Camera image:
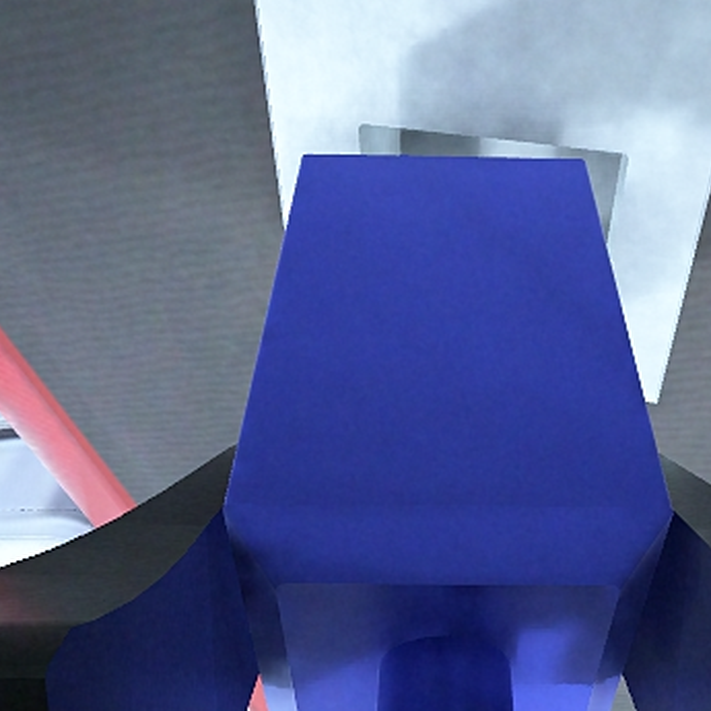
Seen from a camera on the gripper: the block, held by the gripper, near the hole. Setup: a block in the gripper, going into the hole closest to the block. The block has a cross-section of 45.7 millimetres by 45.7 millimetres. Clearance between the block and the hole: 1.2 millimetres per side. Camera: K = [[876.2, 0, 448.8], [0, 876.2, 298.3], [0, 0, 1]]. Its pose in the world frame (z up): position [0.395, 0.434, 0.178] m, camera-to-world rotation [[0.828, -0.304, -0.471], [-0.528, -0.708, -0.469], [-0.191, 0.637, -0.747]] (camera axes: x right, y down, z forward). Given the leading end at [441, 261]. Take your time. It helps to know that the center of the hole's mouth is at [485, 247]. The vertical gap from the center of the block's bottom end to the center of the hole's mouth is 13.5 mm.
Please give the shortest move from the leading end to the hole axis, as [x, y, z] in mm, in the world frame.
[1.7, -8.2, 0.0]
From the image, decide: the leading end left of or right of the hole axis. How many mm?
7 mm left
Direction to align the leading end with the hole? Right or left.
Right
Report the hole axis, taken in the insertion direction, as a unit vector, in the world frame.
[0.00, 0.00, -1.00]
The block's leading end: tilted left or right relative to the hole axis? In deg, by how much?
11 degrees left
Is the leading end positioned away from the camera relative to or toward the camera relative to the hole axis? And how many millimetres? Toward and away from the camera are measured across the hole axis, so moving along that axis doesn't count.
5 mm toward
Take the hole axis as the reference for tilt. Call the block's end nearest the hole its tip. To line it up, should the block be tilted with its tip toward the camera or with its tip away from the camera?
Tilt it 3° with its tip toward the camera.
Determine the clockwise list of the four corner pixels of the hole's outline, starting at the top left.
[358, 123], [629, 154], [594, 355], [369, 322]
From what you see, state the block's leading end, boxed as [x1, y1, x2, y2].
[305, 149, 582, 354]
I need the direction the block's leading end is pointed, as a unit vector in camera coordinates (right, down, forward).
[-0.01, -0.65, 0.76]
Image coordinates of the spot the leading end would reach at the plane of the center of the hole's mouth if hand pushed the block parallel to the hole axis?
[455, 218]
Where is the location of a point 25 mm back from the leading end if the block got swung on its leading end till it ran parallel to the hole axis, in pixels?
[409, 358]
